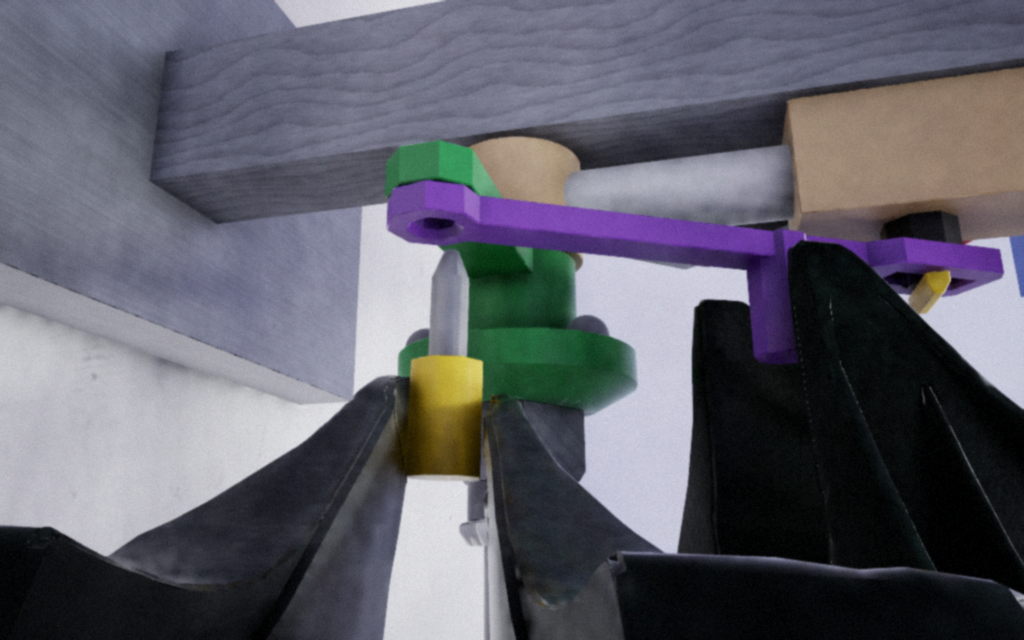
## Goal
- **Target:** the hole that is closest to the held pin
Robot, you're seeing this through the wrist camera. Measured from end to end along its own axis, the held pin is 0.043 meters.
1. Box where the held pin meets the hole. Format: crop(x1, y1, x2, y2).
crop(330, 170, 590, 430)
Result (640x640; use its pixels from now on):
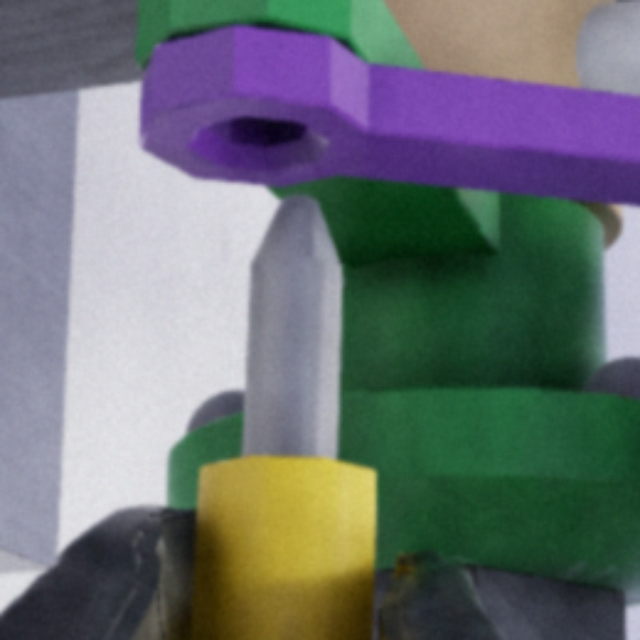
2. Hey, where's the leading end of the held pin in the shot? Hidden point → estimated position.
(299, 199)
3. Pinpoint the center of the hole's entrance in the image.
(258, 143)
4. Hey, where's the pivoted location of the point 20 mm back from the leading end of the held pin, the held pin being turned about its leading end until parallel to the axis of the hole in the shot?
(295, 449)
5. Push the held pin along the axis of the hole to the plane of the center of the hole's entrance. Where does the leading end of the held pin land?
(300, 134)
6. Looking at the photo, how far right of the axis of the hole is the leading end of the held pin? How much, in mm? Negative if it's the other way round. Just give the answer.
3.3
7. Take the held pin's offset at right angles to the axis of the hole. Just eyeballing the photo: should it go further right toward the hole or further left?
It should go further left.
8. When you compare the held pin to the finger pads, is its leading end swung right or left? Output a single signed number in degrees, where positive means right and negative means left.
0
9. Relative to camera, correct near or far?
Far
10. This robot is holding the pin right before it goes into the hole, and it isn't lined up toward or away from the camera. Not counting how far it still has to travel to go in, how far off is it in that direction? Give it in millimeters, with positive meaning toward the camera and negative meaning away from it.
+2.1 mm
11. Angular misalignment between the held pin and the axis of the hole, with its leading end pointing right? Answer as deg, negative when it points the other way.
1
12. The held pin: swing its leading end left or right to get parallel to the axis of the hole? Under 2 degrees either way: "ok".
ok
